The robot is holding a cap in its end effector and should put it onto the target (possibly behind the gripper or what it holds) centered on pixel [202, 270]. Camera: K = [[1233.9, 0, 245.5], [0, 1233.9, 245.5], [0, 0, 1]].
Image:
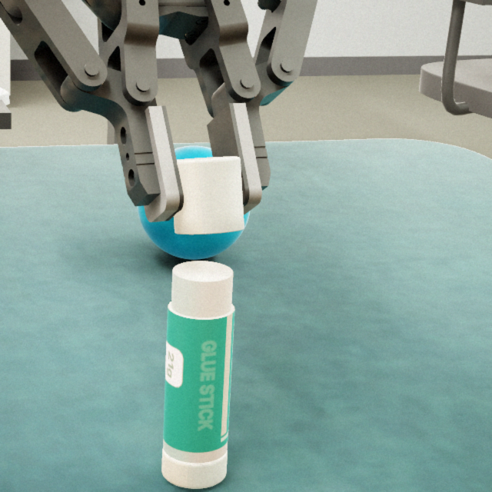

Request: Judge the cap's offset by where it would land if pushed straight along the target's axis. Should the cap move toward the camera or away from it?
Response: toward
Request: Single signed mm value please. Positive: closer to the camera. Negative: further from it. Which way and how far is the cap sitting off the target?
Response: -3.0
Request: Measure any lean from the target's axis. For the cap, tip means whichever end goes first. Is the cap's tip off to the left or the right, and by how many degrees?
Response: The right, 6°
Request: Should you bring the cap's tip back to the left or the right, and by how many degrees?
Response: The left, 6°
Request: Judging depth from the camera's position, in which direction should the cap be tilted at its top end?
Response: Toward the camera's position
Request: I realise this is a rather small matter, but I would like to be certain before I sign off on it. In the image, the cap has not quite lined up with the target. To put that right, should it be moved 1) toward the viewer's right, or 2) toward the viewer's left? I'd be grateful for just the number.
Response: 2
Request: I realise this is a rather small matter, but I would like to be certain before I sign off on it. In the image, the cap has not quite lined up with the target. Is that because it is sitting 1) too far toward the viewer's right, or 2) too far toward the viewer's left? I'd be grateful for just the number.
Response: 1
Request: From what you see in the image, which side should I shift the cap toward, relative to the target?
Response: The left
